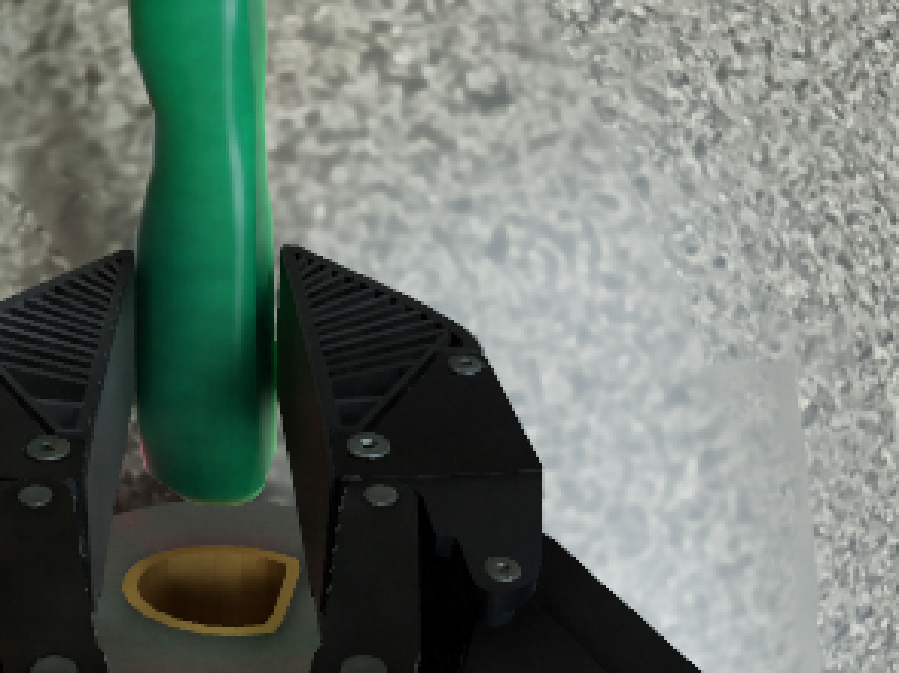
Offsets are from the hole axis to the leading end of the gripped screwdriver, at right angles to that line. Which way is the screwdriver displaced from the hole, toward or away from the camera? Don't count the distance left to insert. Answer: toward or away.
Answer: away

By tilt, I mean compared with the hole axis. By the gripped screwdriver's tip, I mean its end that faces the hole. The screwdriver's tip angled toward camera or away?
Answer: away

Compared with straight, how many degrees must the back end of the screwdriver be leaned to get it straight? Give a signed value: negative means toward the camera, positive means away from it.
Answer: +5°

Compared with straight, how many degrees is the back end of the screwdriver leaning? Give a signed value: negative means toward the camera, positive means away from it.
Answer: -5°
